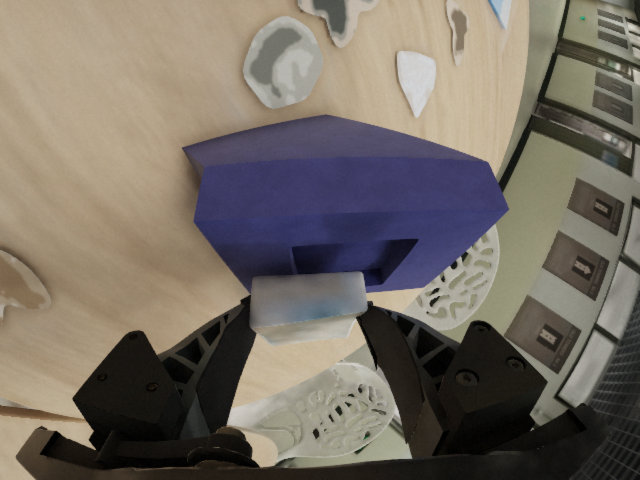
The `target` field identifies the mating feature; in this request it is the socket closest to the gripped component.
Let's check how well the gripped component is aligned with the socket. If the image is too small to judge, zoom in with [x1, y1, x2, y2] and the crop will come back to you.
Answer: [120, 100, 450, 430]
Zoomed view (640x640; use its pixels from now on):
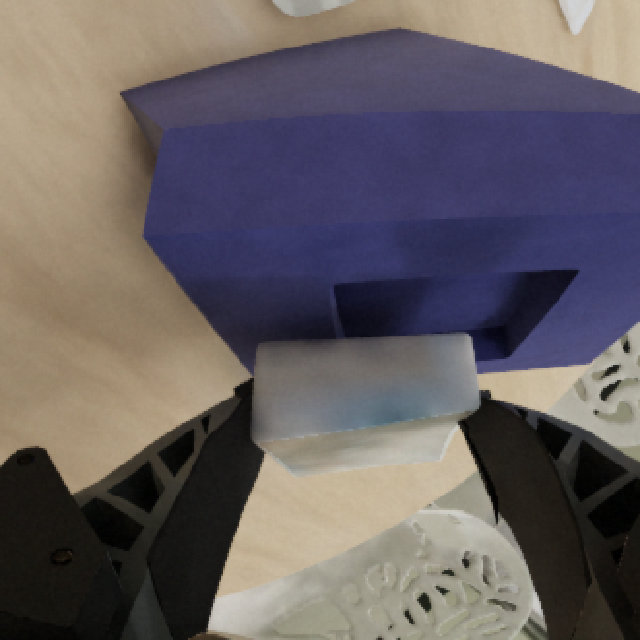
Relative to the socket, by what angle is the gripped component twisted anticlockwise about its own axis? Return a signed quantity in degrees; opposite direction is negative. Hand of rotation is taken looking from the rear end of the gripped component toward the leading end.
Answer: 0
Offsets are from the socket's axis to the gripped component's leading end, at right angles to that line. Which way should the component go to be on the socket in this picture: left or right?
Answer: right
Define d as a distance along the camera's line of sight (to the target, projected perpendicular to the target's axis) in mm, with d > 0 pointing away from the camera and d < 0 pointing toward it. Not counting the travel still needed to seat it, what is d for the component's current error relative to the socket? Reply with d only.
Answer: 17
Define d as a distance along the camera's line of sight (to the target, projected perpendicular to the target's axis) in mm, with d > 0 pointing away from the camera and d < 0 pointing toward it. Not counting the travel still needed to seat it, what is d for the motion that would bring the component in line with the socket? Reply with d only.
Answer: -17
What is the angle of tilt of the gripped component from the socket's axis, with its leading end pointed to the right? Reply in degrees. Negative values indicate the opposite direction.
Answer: 0
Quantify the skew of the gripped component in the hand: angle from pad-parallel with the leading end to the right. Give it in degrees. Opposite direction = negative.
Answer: 0
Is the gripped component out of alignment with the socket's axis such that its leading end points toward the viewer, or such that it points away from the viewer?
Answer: away
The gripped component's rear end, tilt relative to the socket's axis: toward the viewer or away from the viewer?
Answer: toward
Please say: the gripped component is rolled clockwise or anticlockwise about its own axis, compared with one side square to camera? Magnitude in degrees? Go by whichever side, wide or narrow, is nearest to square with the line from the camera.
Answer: anticlockwise, 1°
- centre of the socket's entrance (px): (441, 330)
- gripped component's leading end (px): (365, 380)
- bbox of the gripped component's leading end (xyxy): [252, 328, 471, 414]
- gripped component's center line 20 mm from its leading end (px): (368, 449)
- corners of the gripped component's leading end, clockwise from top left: (252, 337), (471, 328), (444, 408), (293, 414)
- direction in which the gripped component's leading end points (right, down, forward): [-0.05, -0.85, 0.52]
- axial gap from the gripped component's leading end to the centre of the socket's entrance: 7 mm
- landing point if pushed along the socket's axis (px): (364, 355)
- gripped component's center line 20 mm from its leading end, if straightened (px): (369, 450)
